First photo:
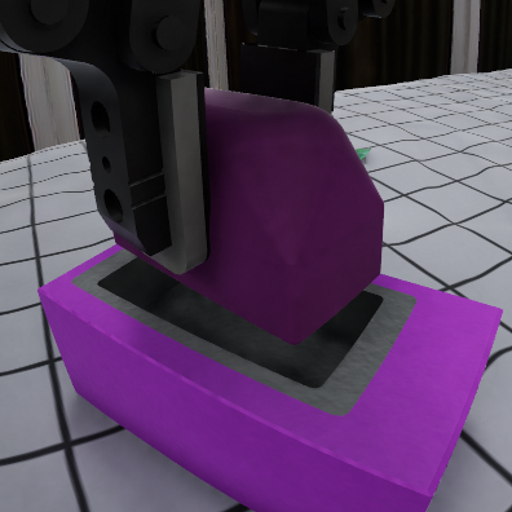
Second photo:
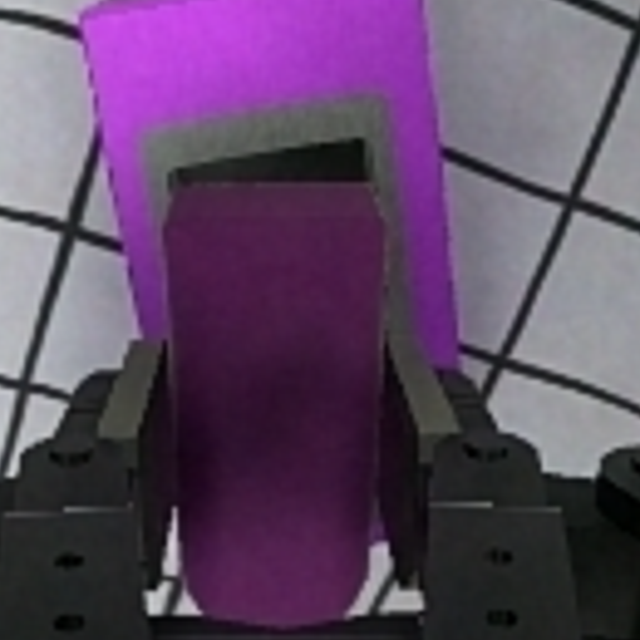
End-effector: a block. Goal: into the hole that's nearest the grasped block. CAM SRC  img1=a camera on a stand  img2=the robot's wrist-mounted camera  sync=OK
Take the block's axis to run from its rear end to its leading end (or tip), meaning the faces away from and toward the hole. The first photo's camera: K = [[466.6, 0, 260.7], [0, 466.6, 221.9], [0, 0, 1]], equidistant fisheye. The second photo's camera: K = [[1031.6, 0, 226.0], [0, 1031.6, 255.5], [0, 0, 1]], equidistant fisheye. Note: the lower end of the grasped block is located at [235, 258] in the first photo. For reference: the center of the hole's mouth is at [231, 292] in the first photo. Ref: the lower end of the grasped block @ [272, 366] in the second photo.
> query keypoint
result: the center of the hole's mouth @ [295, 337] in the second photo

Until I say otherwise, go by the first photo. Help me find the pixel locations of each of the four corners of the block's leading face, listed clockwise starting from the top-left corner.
[112, 243], [200, 204], [385, 273], [295, 348]

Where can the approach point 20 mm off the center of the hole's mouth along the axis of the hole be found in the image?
[225, 216]

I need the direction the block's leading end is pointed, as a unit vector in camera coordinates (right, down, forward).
[0.05, 0.90, 0.44]

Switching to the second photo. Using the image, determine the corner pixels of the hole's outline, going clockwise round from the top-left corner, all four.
[164, 166], [370, 135], [409, 486], [228, 511]

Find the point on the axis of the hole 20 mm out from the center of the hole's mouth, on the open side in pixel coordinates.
[300, 390]

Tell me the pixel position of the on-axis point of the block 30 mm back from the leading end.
[274, 462]

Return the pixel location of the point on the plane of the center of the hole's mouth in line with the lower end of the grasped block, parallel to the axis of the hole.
[271, 349]

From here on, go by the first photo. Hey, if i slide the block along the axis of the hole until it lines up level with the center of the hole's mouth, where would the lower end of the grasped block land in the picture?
[237, 282]

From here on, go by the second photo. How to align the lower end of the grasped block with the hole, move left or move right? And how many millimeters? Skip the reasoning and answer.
right, 4.1 mm

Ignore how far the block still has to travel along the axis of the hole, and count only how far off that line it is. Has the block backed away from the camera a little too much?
Yes

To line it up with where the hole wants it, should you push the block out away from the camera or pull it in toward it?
Pull in

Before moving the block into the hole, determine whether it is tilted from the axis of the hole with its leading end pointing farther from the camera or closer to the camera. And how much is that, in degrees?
closer, 1°

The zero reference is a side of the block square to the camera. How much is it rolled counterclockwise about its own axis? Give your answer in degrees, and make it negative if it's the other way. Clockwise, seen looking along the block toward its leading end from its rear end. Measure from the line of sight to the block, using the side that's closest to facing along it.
-1

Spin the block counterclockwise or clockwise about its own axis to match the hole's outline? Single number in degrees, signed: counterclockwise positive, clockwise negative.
8

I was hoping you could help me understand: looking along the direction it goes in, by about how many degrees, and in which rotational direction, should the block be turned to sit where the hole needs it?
8° counterclockwise

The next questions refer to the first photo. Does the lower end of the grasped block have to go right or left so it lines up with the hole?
left

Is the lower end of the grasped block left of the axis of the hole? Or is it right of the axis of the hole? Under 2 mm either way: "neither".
neither
